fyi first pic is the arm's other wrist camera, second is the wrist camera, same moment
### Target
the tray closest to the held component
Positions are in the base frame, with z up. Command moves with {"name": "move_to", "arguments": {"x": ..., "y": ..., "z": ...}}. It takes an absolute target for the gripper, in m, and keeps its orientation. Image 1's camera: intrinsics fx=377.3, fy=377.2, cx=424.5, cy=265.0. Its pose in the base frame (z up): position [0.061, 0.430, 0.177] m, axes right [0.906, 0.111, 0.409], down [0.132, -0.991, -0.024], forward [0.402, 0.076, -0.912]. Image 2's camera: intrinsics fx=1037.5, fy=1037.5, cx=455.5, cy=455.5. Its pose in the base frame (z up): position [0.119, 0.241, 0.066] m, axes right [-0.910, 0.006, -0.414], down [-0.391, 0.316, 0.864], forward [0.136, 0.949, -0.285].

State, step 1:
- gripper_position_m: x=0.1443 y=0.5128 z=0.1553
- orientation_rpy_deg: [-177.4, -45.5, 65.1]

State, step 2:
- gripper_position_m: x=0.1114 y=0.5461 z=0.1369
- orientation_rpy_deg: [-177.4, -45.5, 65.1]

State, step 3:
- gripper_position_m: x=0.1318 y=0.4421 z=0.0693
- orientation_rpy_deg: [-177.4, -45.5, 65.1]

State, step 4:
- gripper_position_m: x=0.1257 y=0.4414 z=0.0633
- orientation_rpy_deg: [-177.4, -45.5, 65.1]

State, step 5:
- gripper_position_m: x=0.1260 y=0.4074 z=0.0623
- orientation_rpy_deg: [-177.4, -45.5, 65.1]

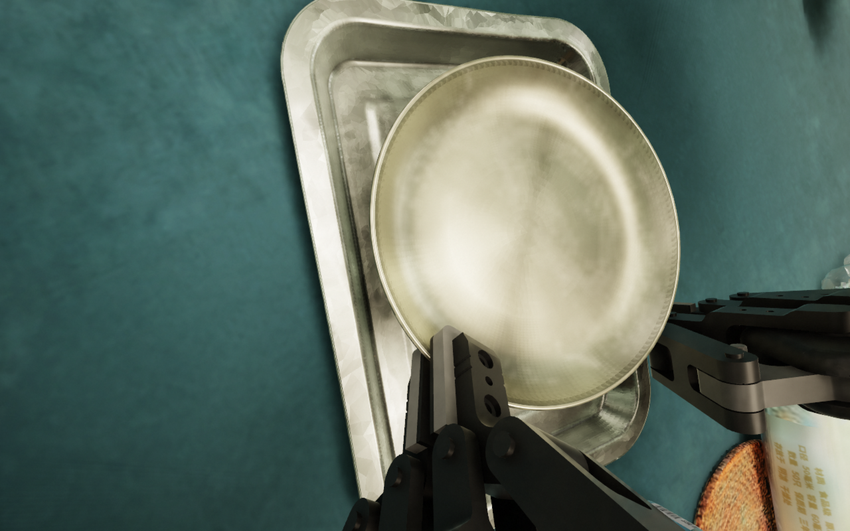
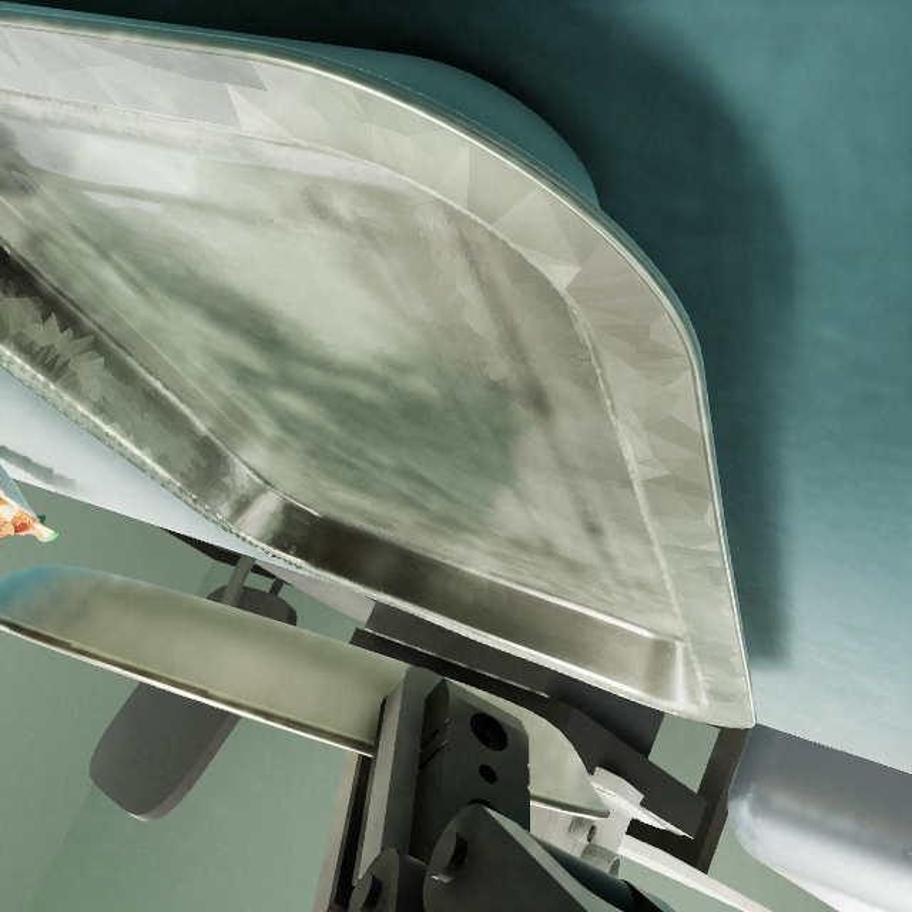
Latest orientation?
[-177.4, -45.5, 65.1]
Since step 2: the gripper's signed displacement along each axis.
x=0.0146 y=-0.1387 z=-0.0746
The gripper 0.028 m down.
{"name": "move_to", "arguments": {"x": 0.1260, "y": 0.4074, "z": 0.0343}}
